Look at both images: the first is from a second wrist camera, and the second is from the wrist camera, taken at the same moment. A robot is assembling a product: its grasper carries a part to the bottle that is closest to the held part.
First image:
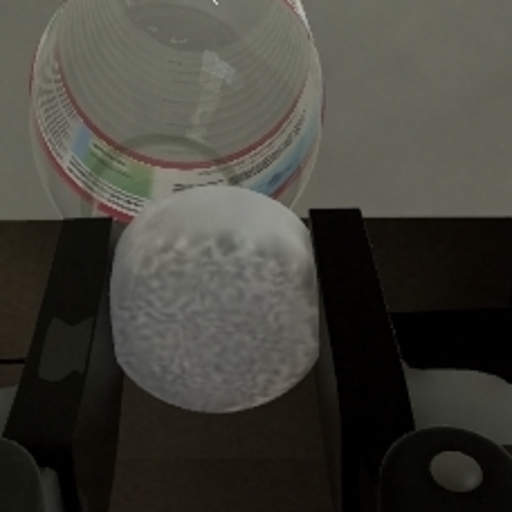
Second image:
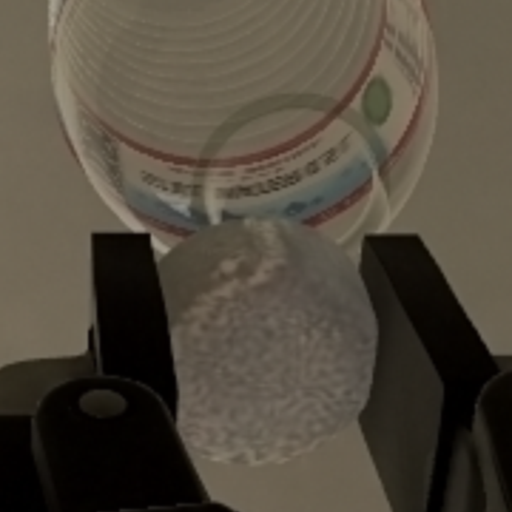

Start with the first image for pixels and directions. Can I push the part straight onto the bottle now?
Not yet. Shift the part 9 mm to the left and 6 mm further from the camera. Then guide it straight on.
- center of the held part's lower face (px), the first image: (216, 277)
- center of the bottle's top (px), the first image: (159, 243)
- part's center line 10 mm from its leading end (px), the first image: (216, 322)
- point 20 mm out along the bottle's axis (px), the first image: (149, 322)
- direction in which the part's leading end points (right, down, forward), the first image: [0.02, -0.42, 0.91]
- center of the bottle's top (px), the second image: (305, 223)
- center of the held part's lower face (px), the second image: (250, 320)
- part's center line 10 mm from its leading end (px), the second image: (262, 365)
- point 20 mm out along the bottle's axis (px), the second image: (334, 299)
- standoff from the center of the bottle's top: 17 mm
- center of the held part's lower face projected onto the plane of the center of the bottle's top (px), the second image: (232, 255)
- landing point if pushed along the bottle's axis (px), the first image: (217, 215)
